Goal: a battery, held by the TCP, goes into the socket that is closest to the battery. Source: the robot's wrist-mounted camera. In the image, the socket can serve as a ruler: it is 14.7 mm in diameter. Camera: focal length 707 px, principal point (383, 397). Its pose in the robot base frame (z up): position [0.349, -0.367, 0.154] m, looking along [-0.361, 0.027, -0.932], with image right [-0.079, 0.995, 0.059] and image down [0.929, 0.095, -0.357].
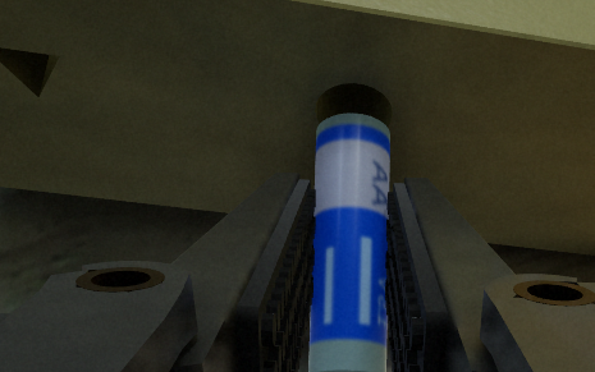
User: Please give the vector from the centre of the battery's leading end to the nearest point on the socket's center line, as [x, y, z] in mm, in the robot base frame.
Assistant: [0.0, 0.0, 0.4]
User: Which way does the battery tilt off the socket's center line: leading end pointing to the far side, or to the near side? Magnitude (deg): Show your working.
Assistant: If it were straight, the battery would be seen about 48° from end-on
It's seen about 61° from end-on
Its tail end leans 61 - 48 = 13° to the far side, so its leading end points to the near side
So: Near side, 13°
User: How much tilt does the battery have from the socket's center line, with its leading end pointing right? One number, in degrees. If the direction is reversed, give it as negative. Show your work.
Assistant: Leading end at (353, 131)
30 mm back along its center line: (349, 283)
If it were straight, that would be at (347, 268)
The difference has a component of 2.7 px right
At about 5.6 px/mm, that's 2.7 / 5.6 = 0.5 mm
Its tail end leans asin(0.5 / 30) = 1° that way, so its leading end points left
So: -1
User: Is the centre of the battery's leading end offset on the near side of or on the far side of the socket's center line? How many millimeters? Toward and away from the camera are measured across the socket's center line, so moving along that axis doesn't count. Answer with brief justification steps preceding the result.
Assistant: Leading end at (353, 131), socket at (353, 113)
Gap along the axis ≈ 4.0 mm
Pushed straight in, it lands at (354, 114)
Its miss has a component of 1.5 px to the far side
Scale that way ≈ 3.81 px/mm
Offset = 1.5 / 3.81 = 0.4 mm
So: Far side, 0.4 mm
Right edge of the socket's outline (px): (392, 115)
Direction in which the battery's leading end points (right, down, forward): [0.02, -0.99, 0.15]
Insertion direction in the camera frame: [0.02, -0.93, 0.36]
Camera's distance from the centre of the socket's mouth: 14.6 cm
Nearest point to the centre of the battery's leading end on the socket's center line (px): (353, 129)
